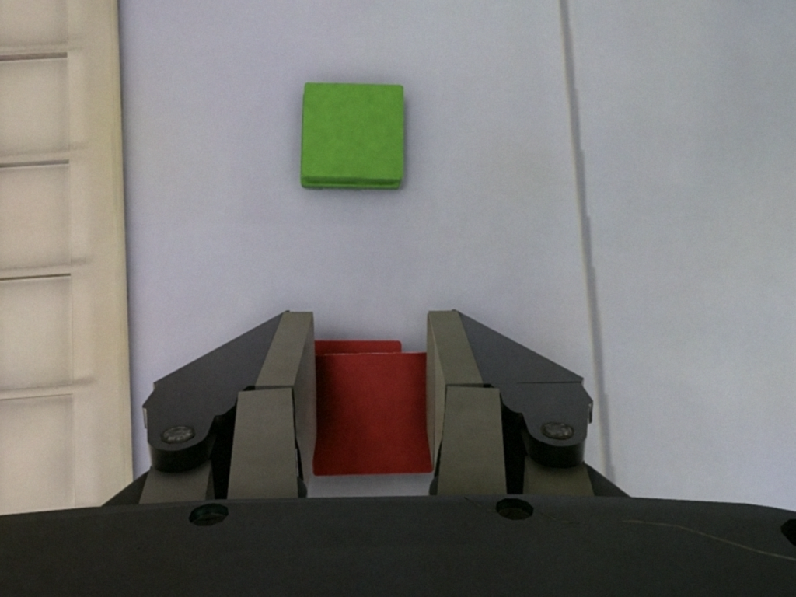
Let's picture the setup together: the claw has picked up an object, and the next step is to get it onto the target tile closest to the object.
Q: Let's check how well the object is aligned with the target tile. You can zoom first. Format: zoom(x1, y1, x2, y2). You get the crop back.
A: zoom(220, 270, 530, 580)
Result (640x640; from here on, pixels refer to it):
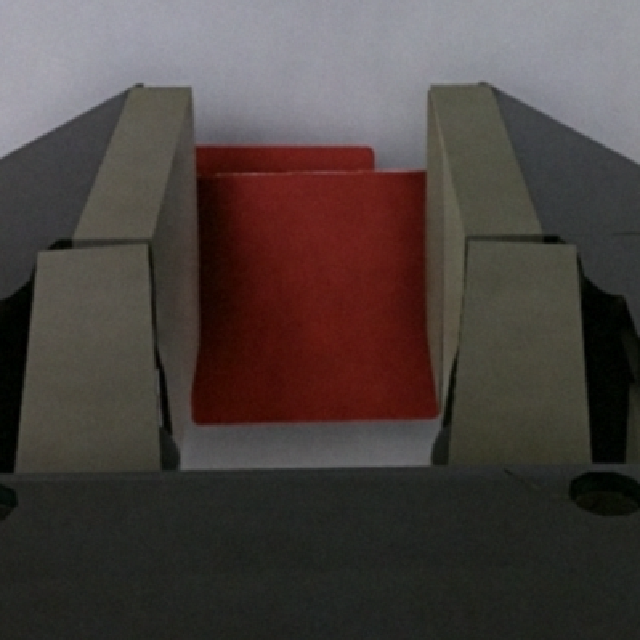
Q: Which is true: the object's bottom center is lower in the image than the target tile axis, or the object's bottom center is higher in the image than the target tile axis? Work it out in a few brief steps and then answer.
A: Bottom at [314, 294], target tile at [265, 253]
Gap along the axis ≈ 17.7 mm
Pushed straight on, it lands at [313, 296]
Its miss has a component of 42.6 px toward the bottom of the picture
Scale that way ≈ 8.58 px/mm
Offset = 42.6 / 8.58 = 5.0 mm
So: Lower
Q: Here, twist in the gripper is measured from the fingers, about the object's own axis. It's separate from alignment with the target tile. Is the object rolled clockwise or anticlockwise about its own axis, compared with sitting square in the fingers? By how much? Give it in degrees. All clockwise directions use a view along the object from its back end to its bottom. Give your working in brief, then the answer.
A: Across its bottom, its midline runs from [191, 297] to [435, 291]
Square in the fingers, that would run from [191, 296] to [435, 292]
So it's rolled about 1° anticlockwise
So: 1° anticlockwise
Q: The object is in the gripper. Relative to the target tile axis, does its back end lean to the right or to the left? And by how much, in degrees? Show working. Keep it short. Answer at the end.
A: Bottom at [314, 294]
10 mm back along its center line: [313, 305]
If it were straight, that would be at [314, 293]
The difference has a component of 0.8 px to the left
At about 10.14 px/mm, that's 0.8 / 10.14 = 0.1 mm
Its back end leans asin(0.1 / 10) = 1° that way, so its bottom points to the right
So: 1° left
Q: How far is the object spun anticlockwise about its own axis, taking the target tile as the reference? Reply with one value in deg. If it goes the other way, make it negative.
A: 2
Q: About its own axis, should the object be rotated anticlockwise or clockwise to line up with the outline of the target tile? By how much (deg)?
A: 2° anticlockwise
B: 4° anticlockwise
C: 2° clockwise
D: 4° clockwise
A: C
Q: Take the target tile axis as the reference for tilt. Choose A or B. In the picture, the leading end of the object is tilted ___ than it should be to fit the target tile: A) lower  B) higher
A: B
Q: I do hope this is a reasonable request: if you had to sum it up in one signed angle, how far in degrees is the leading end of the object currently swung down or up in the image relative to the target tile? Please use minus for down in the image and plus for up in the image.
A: +7°
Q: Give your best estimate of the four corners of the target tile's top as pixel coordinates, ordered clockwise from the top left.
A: [158, 143], [375, 145], [375, 366], [152, 366]
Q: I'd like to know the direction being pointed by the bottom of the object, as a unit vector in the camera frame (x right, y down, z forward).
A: [-0.03, 0.05, 1.00]
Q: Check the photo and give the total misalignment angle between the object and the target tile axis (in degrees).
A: 7
